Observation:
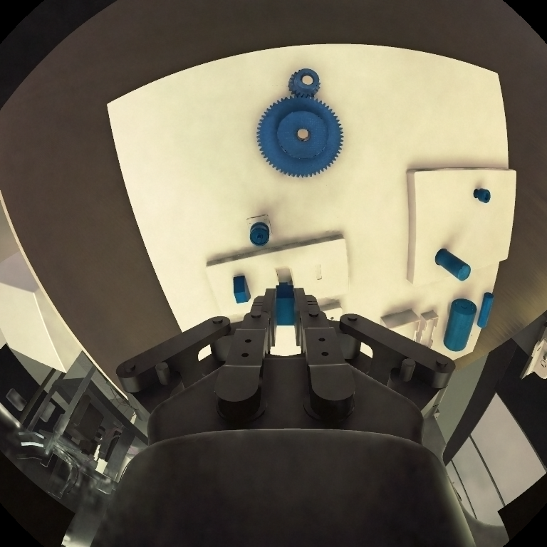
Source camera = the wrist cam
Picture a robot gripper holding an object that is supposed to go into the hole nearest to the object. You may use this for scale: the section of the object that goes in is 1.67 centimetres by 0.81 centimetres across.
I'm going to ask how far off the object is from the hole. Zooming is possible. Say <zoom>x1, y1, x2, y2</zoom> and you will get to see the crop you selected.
<zoom>220, 230, 320, 330</zoom>
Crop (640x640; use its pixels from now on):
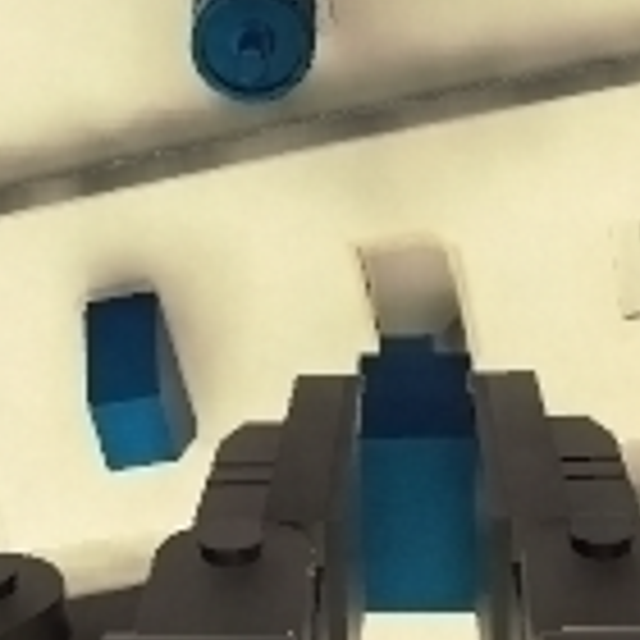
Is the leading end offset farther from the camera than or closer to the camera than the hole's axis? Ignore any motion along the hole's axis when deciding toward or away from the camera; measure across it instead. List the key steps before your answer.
Leading end at (416, 401), hole at (416, 309)
Gap along the axis ≈ 27.2 mm
Pushed straight in, it lands at (398, 293)
Its miss has a component of 19.7 px closer to the camera
Scale that way ≈ 6.98 px/mm
Offset = 19.7 / 6.98 = 2.8 mm
So: Closer
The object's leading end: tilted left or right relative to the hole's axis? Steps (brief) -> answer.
Leading end at (416, 401)
20 mm back along its center line: (418, 498)
If it were straight, that would be at (433, 500)
The difference has a component of 13.6 px left
At about 9.91 px/mm, that's 13.6 / 9.91 = 1.4 mm
Its rear end leans asin(1.4 / 20) = 4° that way, so its leading end points right
So: Right
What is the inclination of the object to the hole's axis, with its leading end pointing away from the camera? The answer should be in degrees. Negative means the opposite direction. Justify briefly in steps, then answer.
If it were straight, the object would be seen about 31° from end-on
It's seen about 29° from end-on
Its rear end leans 31 - 29 = 2° closer to the camera, so its leading end points farther from the camera
So: 2
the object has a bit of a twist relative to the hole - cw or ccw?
cw
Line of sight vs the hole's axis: 28 deg
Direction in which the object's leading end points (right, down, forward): [0.03, -0.42, 0.91]
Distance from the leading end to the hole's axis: 3.4 mm
